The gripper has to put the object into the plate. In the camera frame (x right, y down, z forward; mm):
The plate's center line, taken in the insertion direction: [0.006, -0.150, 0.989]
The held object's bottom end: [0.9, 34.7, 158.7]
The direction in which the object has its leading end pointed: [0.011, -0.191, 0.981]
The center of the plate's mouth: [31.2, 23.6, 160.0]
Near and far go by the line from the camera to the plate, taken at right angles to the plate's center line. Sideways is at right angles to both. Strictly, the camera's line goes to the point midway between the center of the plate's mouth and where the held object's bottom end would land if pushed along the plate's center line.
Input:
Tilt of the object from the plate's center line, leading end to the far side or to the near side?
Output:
near side
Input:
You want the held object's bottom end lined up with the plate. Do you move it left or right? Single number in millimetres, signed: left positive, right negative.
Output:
-32.1
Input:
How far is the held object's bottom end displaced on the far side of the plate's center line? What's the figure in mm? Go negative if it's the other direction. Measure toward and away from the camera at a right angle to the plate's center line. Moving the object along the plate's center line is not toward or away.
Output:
2.0
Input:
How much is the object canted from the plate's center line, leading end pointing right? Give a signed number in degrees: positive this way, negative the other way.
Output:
1
